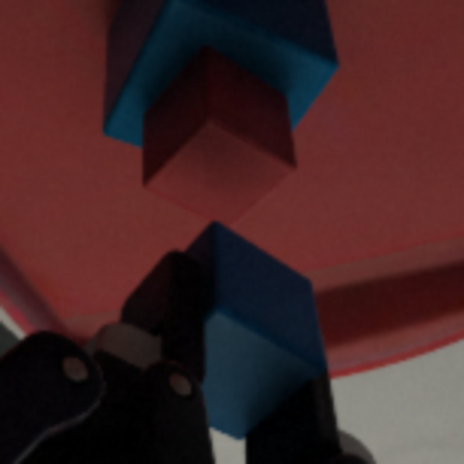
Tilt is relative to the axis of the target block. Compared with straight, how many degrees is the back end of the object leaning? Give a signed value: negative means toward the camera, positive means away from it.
-13°

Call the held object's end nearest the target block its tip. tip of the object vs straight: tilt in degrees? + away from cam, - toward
+13°
